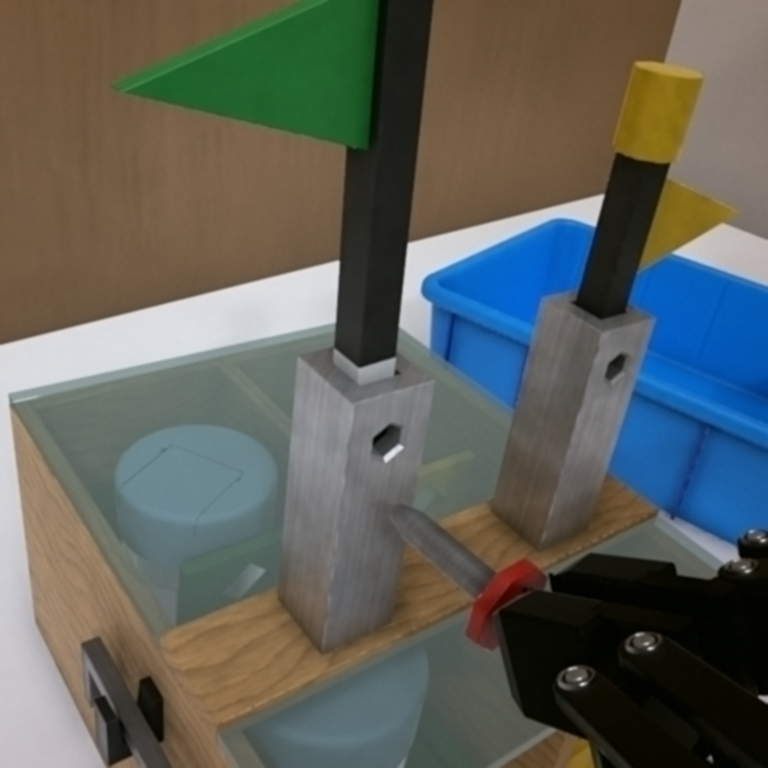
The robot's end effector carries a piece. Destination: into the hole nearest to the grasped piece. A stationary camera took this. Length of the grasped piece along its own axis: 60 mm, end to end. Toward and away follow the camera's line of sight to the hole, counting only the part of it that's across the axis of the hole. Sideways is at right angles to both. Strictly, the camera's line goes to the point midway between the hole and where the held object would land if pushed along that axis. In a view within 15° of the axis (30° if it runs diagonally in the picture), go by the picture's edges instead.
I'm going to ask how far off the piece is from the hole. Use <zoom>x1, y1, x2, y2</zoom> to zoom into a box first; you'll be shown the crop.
<zoom>300, 350, 590, 640</zoom>
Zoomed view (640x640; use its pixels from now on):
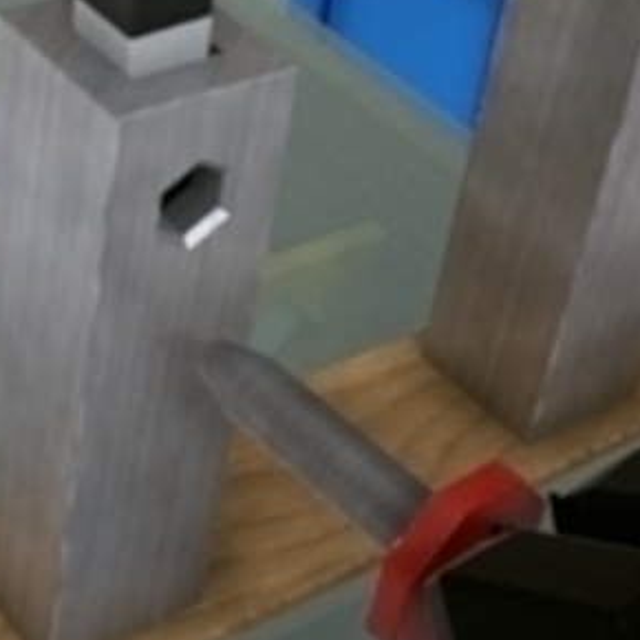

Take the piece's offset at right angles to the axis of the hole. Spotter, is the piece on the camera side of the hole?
Yes

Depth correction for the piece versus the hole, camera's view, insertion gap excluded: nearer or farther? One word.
farther

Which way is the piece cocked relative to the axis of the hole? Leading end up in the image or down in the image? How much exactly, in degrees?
3 degrees down

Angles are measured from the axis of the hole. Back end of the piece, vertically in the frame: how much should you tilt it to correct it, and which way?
3°, down

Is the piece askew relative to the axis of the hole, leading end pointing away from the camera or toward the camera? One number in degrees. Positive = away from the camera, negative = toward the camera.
-3

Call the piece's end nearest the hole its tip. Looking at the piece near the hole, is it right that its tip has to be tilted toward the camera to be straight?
No

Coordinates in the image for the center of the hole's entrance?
(194, 204)

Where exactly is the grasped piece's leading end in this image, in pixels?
(210, 352)

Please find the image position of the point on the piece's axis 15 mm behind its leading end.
(333, 457)

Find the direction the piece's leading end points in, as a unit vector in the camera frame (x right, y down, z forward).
[-0.65, -0.47, 0.60]

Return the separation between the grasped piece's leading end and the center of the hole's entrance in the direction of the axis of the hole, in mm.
12.9

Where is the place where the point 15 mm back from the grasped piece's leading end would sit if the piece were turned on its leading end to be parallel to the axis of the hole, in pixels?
(323, 461)

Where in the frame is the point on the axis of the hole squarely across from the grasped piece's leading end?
(284, 283)

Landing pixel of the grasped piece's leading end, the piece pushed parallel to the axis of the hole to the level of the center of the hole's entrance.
(124, 269)
